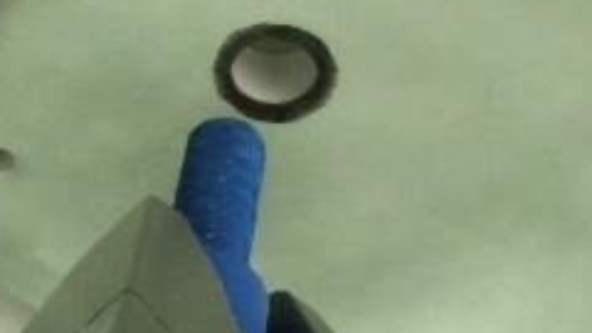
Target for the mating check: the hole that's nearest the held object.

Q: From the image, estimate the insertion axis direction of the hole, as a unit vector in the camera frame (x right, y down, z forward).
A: [0.06, -0.66, 0.75]
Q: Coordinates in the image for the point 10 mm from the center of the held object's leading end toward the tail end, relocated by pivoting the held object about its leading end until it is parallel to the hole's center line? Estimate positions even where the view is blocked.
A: x=221, y=219
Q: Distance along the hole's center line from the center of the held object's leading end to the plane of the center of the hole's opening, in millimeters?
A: 7.8 mm
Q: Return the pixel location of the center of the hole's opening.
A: x=274, y=74
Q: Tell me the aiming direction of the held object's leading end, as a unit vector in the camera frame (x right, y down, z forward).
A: [0.13, -0.64, 0.76]
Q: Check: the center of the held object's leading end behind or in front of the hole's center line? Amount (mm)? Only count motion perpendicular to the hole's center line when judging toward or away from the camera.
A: Behind, 3.4 mm
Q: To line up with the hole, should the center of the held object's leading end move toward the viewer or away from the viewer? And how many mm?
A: Toward, 3.4 mm
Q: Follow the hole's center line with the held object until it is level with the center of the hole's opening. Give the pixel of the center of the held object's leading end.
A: x=230, y=97
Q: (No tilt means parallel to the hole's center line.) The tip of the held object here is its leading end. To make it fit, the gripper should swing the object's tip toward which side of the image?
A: Left
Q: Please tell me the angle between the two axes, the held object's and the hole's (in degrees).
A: 4°
